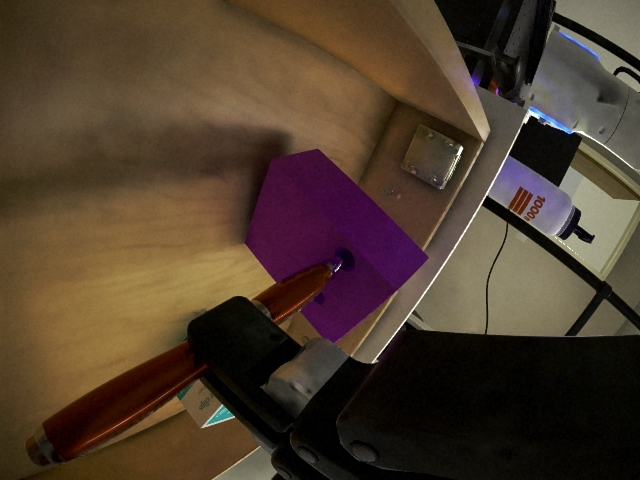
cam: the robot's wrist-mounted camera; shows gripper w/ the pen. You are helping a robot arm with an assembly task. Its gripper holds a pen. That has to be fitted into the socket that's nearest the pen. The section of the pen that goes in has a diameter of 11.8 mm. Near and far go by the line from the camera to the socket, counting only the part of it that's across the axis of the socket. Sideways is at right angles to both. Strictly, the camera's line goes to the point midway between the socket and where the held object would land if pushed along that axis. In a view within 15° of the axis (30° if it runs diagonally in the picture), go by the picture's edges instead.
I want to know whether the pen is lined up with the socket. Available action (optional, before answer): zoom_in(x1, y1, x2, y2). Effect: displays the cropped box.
zoom_in(280, 210, 390, 320)
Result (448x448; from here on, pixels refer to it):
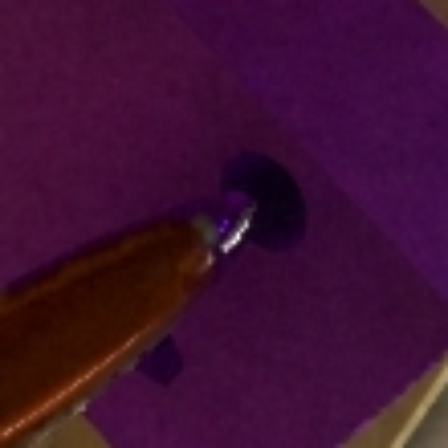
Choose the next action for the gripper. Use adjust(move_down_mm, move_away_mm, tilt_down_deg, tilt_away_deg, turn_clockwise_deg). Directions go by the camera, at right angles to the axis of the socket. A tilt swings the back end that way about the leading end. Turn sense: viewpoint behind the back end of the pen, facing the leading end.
adjust(0.4, -0.6, -1, 10, 0)
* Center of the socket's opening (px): [262, 202]
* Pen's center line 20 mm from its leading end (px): [146, 275]
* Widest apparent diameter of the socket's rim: 109 px
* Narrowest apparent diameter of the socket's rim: 74 px
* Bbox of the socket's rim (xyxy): [220, 151, 306, 251]
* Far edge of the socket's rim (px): [232, 221]
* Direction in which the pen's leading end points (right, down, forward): [0.55, -0.28, 0.78]
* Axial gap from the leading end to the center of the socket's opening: 2 mm
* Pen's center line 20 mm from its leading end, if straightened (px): [125, 286]
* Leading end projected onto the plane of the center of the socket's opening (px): [258, 201]
